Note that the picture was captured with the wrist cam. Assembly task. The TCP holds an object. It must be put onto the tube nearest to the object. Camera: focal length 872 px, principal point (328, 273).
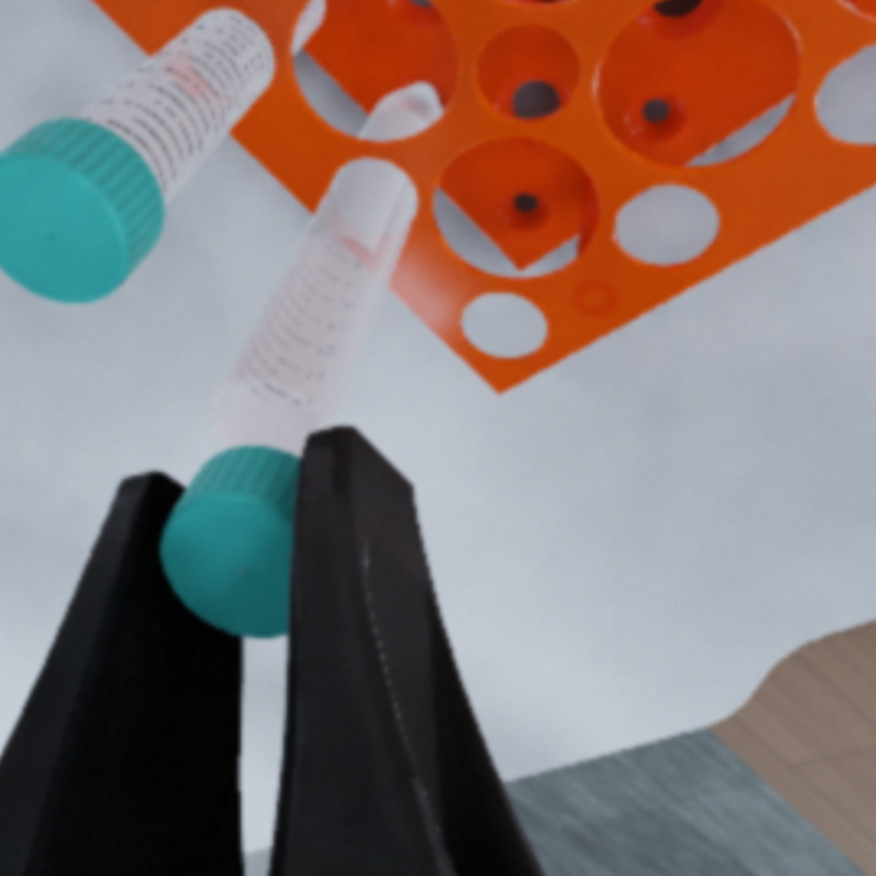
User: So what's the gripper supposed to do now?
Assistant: Tilt the object's tail end 3° to the right and 11° further from the camera, pivoting on its leading end. Move the object 5 mm to the left and 7 mm nearer to the camera. Then slide it straight on.

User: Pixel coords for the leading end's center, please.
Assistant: (268, 516)

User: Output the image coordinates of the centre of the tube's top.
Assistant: (266, 425)

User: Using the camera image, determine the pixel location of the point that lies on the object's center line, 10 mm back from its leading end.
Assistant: (242, 568)

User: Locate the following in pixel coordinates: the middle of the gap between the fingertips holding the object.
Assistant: (262, 473)

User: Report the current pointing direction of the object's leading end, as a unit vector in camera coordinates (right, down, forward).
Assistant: [0.25, -0.37, 0.90]

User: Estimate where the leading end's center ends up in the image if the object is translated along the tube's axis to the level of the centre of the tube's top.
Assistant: (286, 473)
